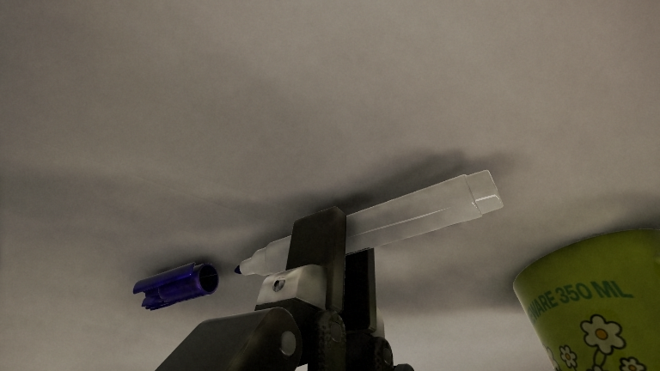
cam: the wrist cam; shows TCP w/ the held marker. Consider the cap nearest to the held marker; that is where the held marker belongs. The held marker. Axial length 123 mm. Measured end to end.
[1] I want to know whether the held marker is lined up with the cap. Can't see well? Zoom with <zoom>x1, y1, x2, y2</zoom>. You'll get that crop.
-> <zoom>190, 230, 300, 340</zoom>
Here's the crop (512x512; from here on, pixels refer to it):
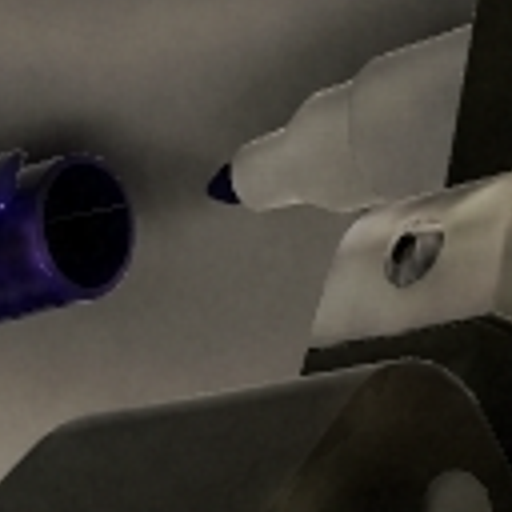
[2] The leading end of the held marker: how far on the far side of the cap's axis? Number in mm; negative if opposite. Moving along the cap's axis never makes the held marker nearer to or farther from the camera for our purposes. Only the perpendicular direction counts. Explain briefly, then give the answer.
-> Leading end at (210, 190), cap at (87, 224)
Gap along the axis ≈ 12.5 mm
Pushed straight in, it lands at (116, 217)
Its miss has a component of 29.2 px to the far side
Scale that way ≈ 6.39 px/mm
Offset = 29.2 / 6.39 = 4.6 mm
=> 4.6
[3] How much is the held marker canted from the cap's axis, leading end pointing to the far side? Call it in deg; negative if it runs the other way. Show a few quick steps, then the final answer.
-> If it were straight, the held marker would be seen about 55° from end-on
It's seen about 41° from end-on
Its tail end leans 55 - 41 = 14° to the near side, so its leading end points to the far side
=> 14
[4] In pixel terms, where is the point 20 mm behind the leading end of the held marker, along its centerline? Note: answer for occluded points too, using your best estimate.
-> (341, 149)
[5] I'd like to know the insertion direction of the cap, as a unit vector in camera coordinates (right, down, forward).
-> [-0.92, 0.30, 0.25]
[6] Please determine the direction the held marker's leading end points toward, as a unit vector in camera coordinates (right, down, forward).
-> [-0.81, 0.35, 0.47]
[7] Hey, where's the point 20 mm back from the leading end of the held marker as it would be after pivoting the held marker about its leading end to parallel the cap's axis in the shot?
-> (371, 146)
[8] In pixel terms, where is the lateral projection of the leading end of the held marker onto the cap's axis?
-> (184, 197)
